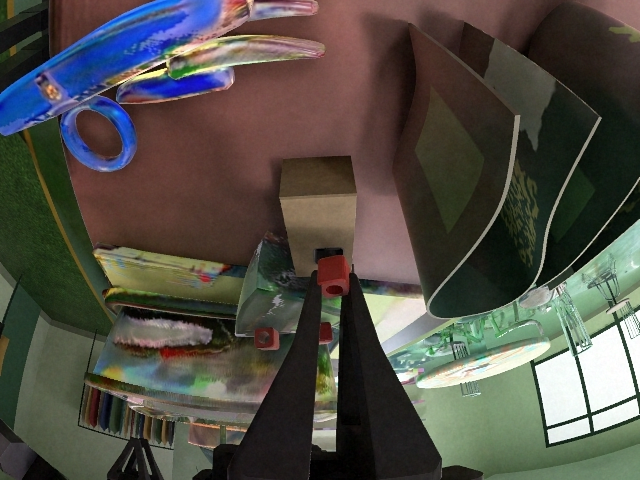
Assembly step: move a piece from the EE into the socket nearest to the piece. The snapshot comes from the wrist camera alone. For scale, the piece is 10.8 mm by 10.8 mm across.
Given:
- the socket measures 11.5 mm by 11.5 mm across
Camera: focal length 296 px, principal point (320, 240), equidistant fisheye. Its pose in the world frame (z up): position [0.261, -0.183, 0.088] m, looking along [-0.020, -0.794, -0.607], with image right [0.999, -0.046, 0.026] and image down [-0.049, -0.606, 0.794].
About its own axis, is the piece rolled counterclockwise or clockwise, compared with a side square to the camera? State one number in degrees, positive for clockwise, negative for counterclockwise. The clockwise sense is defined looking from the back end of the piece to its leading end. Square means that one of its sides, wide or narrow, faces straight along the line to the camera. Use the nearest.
-16

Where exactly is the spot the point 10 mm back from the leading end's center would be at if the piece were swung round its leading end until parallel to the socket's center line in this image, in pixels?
(335, 286)

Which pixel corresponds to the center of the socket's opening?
(328, 256)

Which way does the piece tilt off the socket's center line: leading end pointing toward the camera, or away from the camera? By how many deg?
5° away

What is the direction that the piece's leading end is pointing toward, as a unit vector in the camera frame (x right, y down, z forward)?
[0.02, -0.74, 0.67]

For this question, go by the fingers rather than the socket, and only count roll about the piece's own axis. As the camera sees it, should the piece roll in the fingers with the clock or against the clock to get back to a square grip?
with the clock

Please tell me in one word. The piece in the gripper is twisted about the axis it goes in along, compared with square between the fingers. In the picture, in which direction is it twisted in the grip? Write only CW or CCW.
CCW

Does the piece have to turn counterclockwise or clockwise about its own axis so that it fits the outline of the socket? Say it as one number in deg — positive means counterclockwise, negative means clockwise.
-17

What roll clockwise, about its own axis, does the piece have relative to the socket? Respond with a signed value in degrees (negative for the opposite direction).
-17

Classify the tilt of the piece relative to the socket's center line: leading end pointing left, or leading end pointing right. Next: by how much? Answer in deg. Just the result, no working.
2° right

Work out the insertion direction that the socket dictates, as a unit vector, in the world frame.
[0.00, 0.00, -1.00]

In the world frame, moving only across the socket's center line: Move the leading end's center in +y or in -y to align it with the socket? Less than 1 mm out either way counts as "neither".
-y

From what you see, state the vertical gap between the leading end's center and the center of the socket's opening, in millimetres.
4.8

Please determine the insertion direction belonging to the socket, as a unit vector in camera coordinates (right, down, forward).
[-0.03, -0.79, 0.61]

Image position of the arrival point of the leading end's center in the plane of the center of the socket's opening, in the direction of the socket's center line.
(333, 253)

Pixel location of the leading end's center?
(334, 264)

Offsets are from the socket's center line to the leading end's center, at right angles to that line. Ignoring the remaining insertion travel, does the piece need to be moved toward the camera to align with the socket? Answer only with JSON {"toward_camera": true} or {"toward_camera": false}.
{"toward_camera": false}

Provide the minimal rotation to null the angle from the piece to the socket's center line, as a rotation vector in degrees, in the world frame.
[5, 2, 0]

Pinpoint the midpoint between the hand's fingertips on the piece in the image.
(332, 277)

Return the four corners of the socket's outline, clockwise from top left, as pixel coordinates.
(313, 249), (343, 247), (342, 263), (315, 264)
